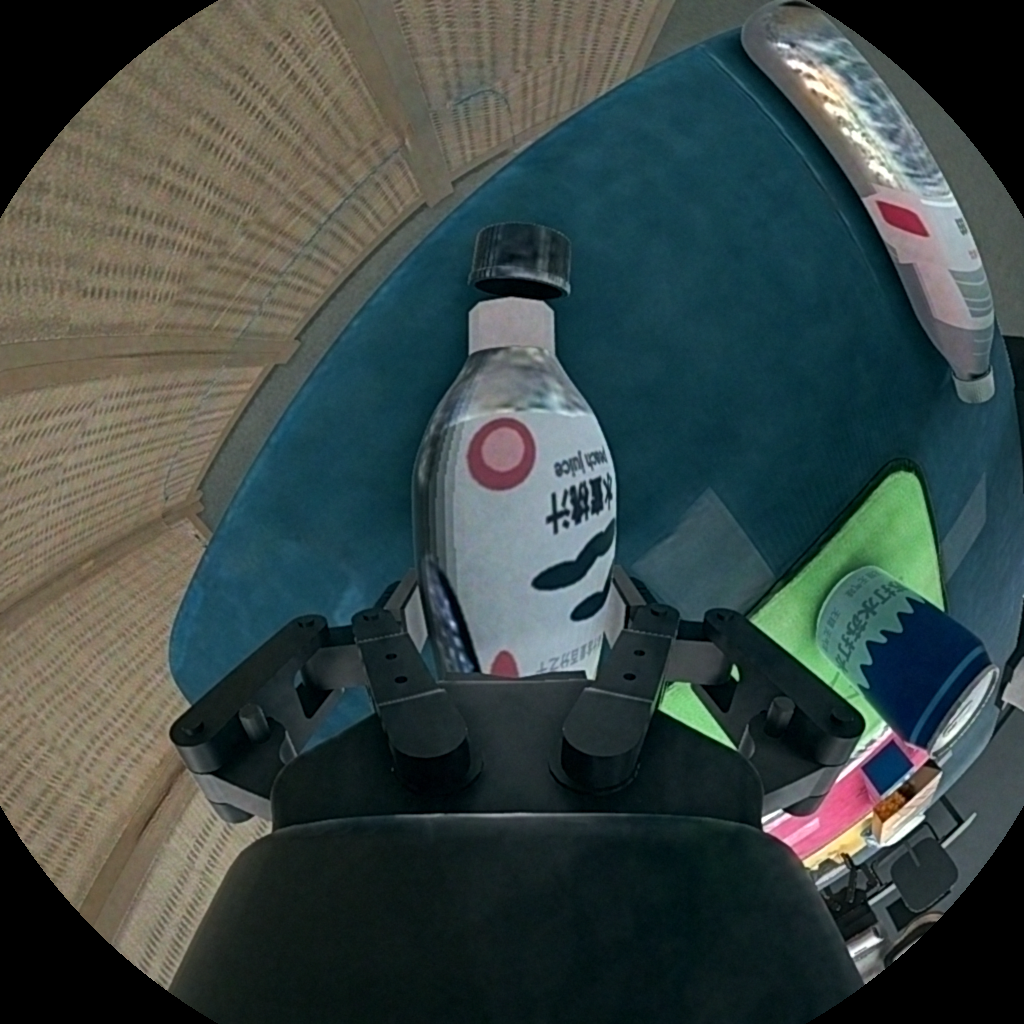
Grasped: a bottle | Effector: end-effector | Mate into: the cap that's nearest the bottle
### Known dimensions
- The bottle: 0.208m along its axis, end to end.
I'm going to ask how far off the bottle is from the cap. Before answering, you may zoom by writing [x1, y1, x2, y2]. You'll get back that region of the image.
[360, 210, 770, 620]
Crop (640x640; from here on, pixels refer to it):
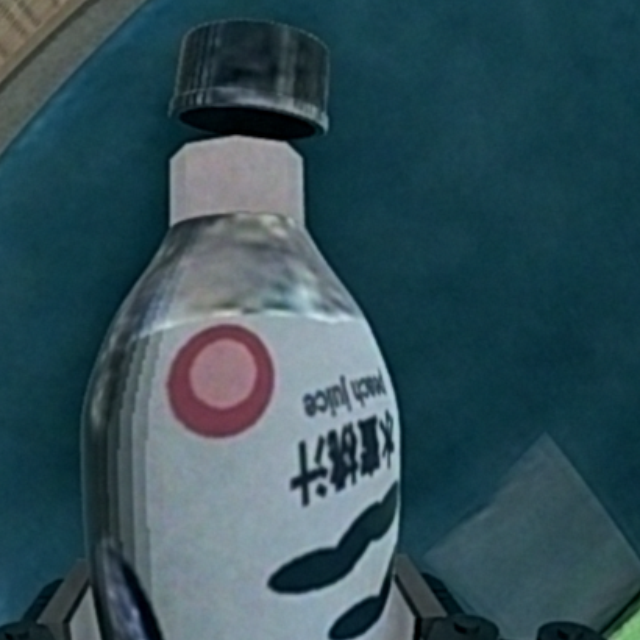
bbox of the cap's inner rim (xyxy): [178, 105, 316, 140]
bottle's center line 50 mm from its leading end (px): [239, 387]
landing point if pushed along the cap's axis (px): [239, 124]
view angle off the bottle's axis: 72 deg
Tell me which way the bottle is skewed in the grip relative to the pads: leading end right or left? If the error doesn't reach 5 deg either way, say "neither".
neither
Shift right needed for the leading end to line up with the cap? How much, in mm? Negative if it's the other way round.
+1.6
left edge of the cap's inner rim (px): [178, 118]
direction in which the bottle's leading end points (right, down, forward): [-0.02, -0.98, -0.18]
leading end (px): [236, 157]
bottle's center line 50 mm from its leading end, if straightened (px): [212, 383]
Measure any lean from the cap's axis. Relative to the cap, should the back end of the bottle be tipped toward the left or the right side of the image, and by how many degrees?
Toward the left side, 7 degrees
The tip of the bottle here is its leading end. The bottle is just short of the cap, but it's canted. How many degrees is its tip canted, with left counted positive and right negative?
+7°
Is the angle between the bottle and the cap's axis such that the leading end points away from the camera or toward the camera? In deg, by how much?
away, 8 deg
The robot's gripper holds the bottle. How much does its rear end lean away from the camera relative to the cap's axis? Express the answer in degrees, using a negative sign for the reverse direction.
-8
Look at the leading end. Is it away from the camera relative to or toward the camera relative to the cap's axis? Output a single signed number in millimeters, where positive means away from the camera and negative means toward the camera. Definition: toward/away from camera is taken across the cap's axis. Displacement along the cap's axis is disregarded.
+1.5
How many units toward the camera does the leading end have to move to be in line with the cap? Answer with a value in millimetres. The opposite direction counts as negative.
+1.5
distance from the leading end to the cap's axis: 2.2 mm
